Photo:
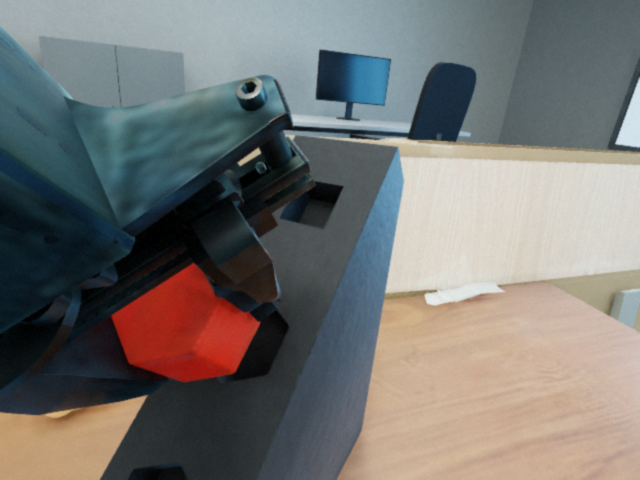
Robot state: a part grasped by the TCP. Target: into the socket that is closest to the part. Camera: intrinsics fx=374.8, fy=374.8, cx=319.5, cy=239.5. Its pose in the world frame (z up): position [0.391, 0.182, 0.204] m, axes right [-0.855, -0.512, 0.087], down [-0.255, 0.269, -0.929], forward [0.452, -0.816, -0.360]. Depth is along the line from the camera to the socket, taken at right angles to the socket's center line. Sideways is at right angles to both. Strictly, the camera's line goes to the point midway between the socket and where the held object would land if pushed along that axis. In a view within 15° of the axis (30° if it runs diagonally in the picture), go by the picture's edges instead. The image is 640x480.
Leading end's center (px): (211, 331)
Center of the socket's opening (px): (244, 336)
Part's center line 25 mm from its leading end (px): (169, 305)
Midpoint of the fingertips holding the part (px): (199, 318)
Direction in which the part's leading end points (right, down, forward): [0.22, 0.50, 0.84]
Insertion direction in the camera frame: [0.29, 0.49, 0.82]
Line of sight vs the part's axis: 33°
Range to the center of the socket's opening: 14.8 cm
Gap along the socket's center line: 17.2 mm
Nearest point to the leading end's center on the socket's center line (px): (220, 321)
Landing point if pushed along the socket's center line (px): (235, 344)
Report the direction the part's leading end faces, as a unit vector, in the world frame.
[0.06, -0.66, -0.75]
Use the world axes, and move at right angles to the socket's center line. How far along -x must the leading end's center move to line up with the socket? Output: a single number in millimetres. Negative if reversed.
1.4
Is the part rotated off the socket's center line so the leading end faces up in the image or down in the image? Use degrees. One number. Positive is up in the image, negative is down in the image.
-2
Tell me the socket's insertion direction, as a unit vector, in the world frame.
[0.00, -0.68, -0.73]
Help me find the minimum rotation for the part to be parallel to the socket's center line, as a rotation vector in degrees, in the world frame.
[-1, 2, -2]
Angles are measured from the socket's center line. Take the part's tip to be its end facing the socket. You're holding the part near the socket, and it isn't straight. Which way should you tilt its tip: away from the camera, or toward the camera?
toward
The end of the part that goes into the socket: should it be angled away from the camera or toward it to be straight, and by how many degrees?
Toward the camera, 3°
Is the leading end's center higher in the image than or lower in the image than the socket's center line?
Lower
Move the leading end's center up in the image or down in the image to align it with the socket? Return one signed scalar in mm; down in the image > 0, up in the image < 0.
-4.2
